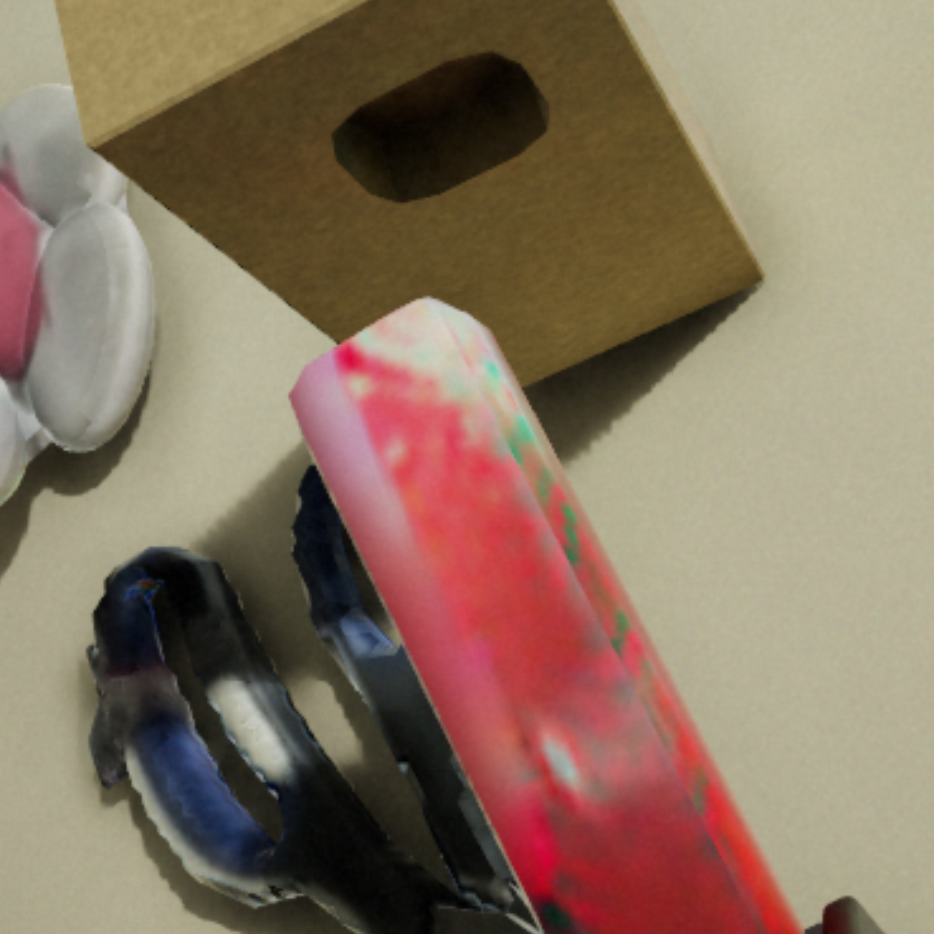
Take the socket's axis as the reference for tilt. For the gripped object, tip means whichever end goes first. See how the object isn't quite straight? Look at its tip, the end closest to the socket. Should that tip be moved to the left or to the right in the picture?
Right

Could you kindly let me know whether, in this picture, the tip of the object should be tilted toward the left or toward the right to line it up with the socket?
The tip should be tilted toward the right.

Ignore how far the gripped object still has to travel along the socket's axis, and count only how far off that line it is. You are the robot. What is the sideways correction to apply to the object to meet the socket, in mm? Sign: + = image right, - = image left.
+13.5 mm

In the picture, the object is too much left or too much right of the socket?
Too much left

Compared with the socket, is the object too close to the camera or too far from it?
Too far

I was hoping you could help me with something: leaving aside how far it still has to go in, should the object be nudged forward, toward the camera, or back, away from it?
forward

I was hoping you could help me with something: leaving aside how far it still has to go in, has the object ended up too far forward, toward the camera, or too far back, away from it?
back

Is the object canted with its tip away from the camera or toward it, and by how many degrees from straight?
Tip toward the camera, 9°

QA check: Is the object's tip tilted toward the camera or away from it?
The tip is tilted 9° toward the camera.

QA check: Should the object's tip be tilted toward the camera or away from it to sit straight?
The tip should be tilted 9° away from the camera.
